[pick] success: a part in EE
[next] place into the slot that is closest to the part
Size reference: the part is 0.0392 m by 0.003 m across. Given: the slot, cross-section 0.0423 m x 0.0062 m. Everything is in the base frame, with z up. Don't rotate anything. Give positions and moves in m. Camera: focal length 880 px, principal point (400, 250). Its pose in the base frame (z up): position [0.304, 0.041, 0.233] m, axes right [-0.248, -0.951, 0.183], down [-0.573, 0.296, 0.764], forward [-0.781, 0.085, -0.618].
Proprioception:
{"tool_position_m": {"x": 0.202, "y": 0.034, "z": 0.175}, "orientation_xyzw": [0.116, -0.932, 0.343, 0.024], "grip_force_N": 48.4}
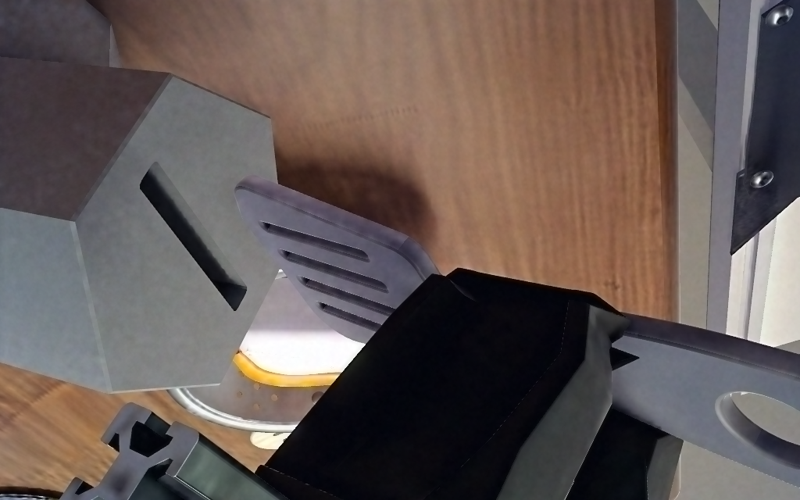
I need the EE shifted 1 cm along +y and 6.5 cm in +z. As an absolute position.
{"x": 0.202, "y": 0.044, "z": 0.240}
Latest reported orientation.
[0.116, -0.932, 0.343, 0.024]
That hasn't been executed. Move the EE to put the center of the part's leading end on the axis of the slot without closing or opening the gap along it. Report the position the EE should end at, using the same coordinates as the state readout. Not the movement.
{"x": 0.194, "y": 0.032, "z": 0.172}
